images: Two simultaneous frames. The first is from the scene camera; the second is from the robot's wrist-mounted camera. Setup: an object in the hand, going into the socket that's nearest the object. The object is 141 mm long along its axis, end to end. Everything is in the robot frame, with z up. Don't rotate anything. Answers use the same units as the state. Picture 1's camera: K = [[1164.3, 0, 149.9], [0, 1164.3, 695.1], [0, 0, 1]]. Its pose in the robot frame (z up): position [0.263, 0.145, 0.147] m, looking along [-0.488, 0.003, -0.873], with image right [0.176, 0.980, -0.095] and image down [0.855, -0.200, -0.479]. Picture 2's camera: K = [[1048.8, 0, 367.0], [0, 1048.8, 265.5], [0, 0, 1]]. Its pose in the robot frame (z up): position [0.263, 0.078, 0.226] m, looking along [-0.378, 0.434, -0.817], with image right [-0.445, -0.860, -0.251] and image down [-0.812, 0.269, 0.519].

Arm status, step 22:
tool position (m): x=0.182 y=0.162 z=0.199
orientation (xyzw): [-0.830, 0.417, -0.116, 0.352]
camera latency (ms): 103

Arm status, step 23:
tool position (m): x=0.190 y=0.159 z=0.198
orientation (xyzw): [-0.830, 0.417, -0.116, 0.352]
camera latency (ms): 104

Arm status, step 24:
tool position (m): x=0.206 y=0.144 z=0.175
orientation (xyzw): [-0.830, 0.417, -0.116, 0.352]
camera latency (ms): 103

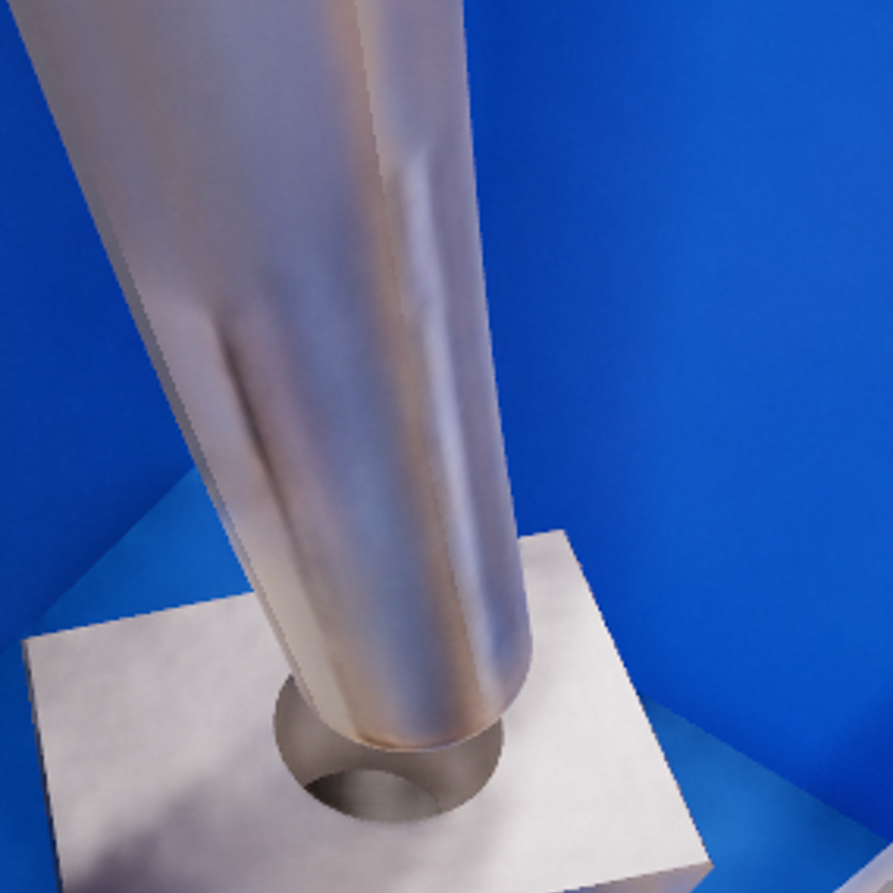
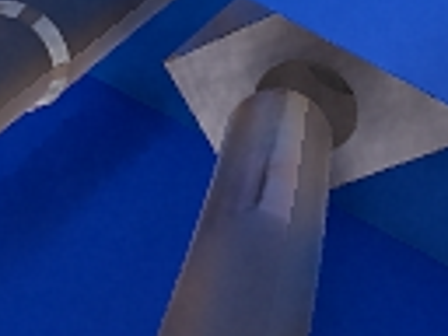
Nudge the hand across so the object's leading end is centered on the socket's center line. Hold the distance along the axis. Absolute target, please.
x=0.205 y=0.143 z=0.175

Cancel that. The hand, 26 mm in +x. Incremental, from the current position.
x=0.026 y=0.000 z=0.000

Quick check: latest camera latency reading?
103 ms
